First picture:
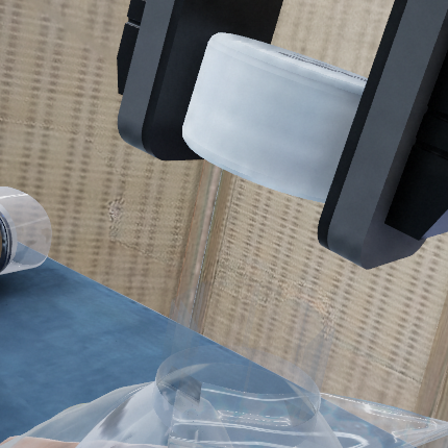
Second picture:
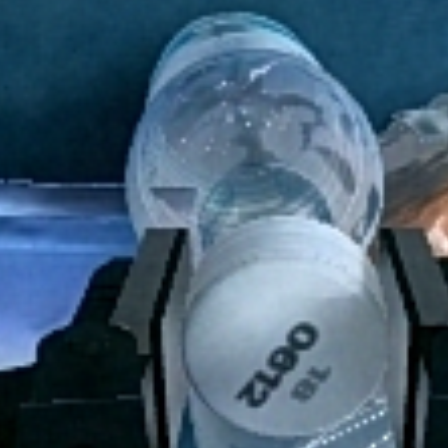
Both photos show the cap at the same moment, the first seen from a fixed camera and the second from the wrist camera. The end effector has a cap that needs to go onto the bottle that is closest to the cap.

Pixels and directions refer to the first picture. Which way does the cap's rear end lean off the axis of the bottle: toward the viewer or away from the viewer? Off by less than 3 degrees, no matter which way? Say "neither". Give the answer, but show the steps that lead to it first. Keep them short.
If it were straight, the cap would be seen about 77° from end-on
It's seen about 78° from end-on
Its rear end leans 78 - 77 = 1° away from the viewer, so its leading end points toward the viewer
Final answer: neither
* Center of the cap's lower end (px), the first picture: (281, 169)
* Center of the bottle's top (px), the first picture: (254, 313)
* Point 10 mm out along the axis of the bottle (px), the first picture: (266, 252)
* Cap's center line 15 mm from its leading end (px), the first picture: (314, 71)
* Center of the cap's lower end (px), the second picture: (284, 302)
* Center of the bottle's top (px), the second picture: (271, 254)
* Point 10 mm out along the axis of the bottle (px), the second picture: (276, 274)
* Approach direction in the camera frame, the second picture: [-0.12, -0.25, 0.96]
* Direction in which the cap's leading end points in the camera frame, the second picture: [-0.03, -0.33, 0.94]
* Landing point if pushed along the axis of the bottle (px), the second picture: (272, 253)
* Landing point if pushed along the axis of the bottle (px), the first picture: (252, 313)
